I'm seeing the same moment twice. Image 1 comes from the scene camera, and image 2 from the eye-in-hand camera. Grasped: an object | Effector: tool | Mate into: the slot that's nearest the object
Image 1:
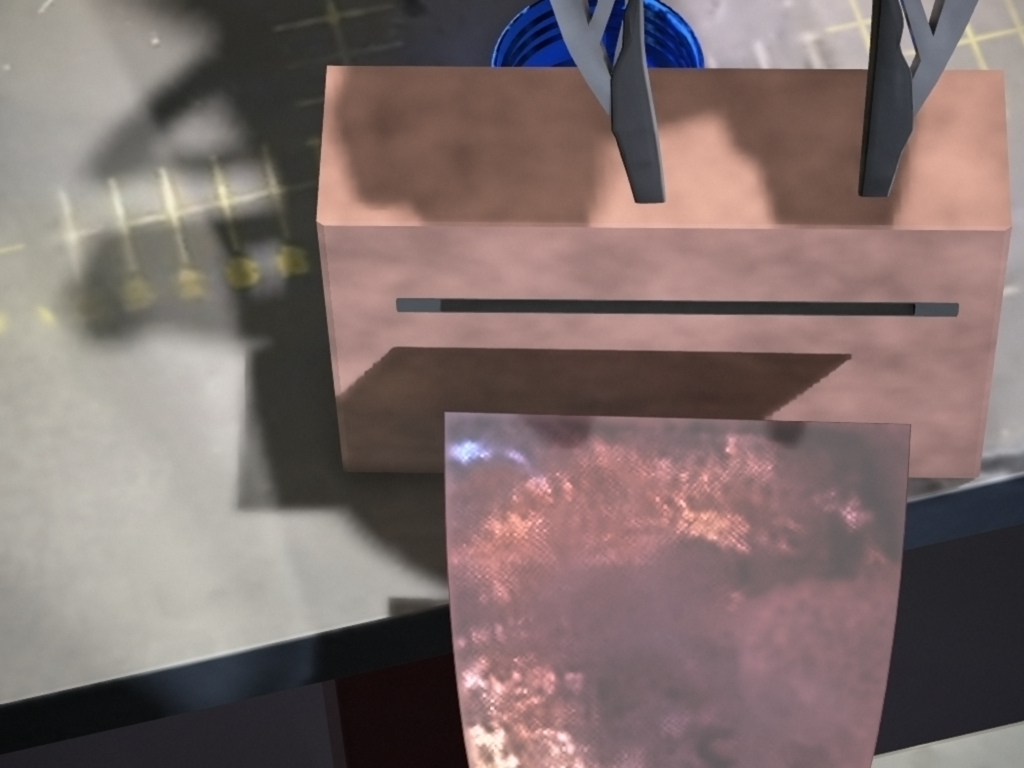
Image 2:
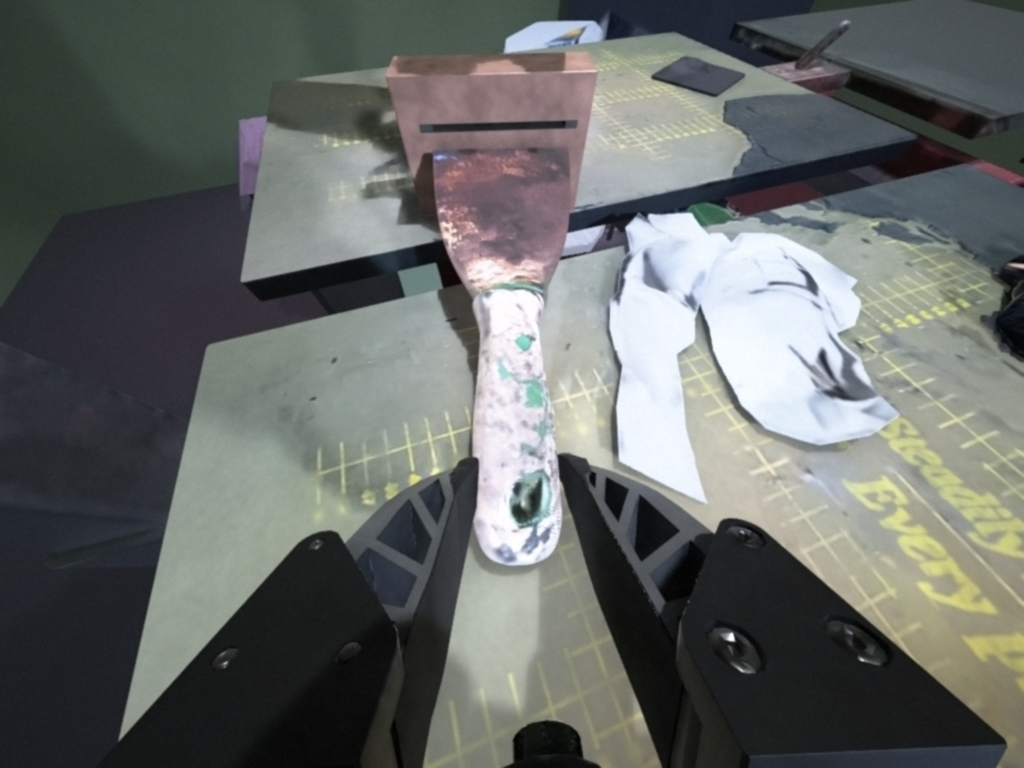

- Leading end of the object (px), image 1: (677, 417)
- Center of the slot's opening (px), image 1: (676, 307)
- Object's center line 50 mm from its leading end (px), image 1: (671, 693)
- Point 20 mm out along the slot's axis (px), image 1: (676, 402)
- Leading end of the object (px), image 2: (501, 148)
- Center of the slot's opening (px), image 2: (499, 126)
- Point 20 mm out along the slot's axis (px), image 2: (500, 141)
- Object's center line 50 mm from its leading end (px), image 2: (504, 211)
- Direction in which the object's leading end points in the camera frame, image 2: [-0.05, -0.94, 0.33]
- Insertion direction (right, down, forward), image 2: [-0.06, -0.86, 0.50]
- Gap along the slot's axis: 21 mm
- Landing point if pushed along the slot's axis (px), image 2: (499, 132)
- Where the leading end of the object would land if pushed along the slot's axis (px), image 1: (677, 318)
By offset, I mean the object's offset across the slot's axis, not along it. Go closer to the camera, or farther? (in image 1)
Closer.
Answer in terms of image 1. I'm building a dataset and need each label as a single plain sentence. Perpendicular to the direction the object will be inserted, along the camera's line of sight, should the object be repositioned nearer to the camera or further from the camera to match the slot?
It should be repositioned nearer to the camera.
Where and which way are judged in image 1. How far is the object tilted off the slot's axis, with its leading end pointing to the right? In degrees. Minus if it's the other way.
+1
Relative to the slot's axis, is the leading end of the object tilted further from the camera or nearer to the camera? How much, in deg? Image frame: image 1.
Nearer, 11 degrees
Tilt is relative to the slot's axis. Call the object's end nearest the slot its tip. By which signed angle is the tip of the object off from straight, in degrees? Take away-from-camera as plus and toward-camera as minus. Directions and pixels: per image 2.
-11°
